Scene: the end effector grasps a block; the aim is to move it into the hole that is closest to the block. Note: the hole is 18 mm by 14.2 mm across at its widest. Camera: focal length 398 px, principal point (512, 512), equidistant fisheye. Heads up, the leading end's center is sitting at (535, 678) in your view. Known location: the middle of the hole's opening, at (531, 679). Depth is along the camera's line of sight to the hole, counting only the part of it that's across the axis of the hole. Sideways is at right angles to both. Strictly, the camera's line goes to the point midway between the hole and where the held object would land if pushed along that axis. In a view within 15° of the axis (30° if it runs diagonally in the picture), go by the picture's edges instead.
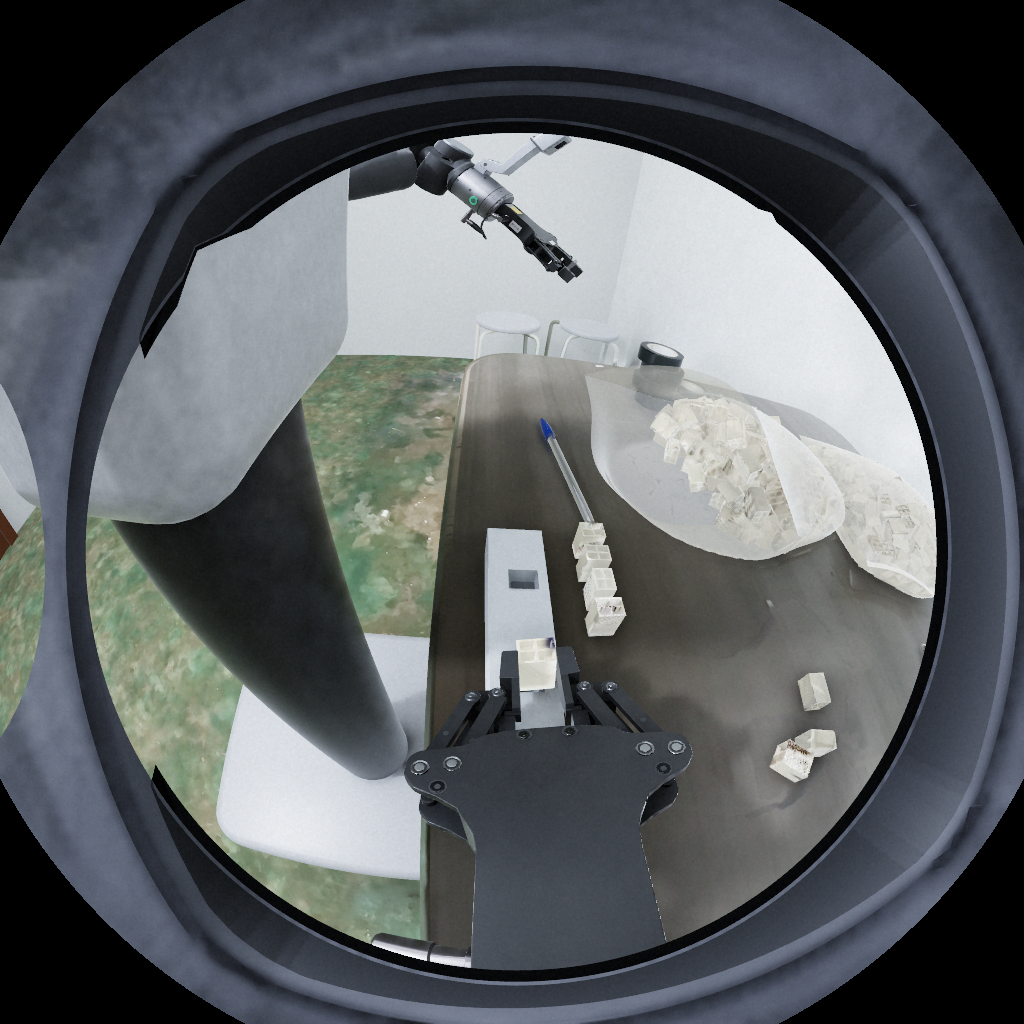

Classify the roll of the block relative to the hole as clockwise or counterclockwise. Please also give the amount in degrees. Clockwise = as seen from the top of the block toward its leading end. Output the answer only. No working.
counterclockwise, 1°
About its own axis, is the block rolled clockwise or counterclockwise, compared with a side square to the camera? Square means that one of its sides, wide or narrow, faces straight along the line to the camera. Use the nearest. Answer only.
counterclockwise
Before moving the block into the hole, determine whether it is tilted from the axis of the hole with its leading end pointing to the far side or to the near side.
near side
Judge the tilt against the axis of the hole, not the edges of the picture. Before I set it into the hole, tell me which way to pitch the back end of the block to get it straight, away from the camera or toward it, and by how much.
Toward the camera by 6°
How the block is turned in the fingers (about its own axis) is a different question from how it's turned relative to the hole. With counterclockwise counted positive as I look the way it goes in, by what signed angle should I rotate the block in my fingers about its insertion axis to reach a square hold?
-3°
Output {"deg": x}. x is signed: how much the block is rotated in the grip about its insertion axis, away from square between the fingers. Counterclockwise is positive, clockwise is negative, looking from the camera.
{"deg": 3}
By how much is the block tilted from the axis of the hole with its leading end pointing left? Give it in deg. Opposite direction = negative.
-11
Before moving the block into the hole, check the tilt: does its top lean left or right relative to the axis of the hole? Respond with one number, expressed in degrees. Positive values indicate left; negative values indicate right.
+11
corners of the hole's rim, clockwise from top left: (512, 666), (547, 666), (550, 691), (514, 692)
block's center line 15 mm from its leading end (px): (536, 661)
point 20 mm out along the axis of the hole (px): (538, 663)
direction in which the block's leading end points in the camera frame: [0.02, 0.84, 0.55]
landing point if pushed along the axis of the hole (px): (534, 680)
